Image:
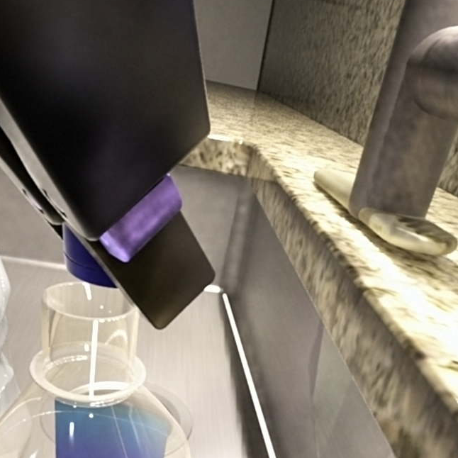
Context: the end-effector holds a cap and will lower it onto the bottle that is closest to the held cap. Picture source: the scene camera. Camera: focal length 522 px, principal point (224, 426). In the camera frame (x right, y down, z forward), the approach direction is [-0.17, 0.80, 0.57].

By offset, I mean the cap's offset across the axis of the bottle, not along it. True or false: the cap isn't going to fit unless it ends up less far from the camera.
True
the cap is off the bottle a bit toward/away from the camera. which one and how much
away, 6.8 mm
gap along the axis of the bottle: 7.9 mm
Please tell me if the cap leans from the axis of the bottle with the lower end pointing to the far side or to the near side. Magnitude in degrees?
3 degrees to the far side
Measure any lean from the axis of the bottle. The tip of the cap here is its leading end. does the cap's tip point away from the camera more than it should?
yes
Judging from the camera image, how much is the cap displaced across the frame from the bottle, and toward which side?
7.8 mm toward the right
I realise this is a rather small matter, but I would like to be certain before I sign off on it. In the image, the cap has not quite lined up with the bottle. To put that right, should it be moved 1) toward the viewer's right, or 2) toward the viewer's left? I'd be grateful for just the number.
2
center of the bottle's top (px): (91, 300)
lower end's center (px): (123, 265)
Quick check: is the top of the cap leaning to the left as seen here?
Yes.
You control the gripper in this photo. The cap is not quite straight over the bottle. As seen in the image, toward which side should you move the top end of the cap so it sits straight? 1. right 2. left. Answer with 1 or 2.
1
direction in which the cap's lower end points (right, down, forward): [-0.10, 0.77, 0.63]
